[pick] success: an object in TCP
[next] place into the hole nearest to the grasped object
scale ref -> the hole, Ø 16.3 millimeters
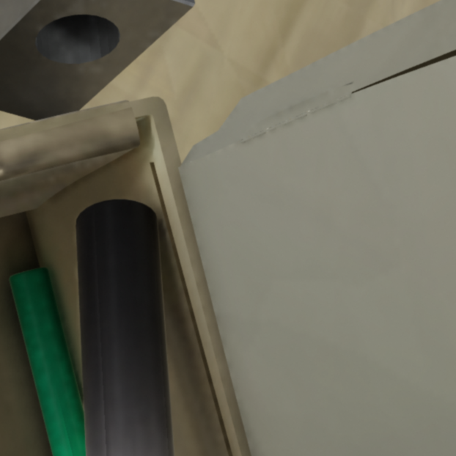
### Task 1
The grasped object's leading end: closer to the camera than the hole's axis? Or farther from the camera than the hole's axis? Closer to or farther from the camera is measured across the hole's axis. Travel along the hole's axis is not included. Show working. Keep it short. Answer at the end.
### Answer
Leading end at [116, 218], hole at [77, 39]
Gap along the axis ≈ 39.3 mm
Pushed straight in, it lands at [95, 43]
Its miss has a component of 5.9 px farther from the camera
Scale that way ≈ 2.95 px/mm
Offset = 5.9 / 2.95 = 2.0 mm
Answer: Farther
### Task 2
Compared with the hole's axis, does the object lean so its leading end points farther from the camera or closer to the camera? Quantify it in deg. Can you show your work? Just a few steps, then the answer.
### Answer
If it were straight, the object would be seen about 60° from end-on
It's seen about 59° from end-on
Its rear end leans 60 - 59 = 1° closer to the camera, so its leading end points farther from the camera
Answer: 1 degree farther
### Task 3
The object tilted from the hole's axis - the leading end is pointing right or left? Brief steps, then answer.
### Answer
Leading end at [116, 218]
30 mm back along its center line: [125, 367]
If it were straight, that would be at [134, 368]
The difference has a component of 8.8 px left
At about 5.75 px/mm, that's 8.8 / 5.75 = 1.5 mm
Its rear end leans asin(1.5 / 30) = 3° that way, so its leading end points right
Answer: Right
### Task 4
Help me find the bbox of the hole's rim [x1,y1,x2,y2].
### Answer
[35, 14, 120, 63]
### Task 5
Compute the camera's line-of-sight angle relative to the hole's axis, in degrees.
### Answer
55
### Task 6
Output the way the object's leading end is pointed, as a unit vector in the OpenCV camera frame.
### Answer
[-0.06, -0.80, 0.60]
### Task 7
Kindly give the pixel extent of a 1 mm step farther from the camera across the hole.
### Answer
3.0
